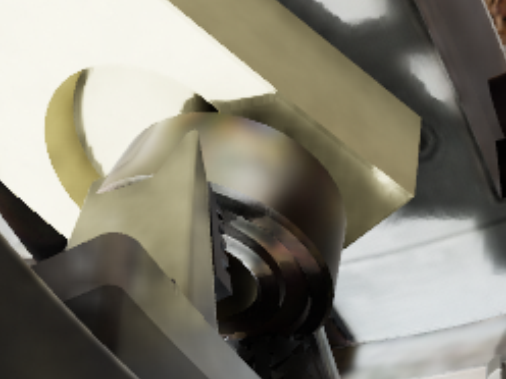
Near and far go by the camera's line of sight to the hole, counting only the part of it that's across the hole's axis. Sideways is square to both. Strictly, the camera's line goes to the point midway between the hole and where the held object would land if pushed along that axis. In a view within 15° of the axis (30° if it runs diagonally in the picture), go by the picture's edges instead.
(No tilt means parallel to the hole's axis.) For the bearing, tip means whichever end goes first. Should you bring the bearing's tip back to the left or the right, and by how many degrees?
The right, 3°

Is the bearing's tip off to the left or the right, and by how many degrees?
The left, 3°

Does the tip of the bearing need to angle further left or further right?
Further right

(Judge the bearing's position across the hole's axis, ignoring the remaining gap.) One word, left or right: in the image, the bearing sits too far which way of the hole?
right

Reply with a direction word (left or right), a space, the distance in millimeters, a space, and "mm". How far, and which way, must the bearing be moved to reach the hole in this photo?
left 20 mm
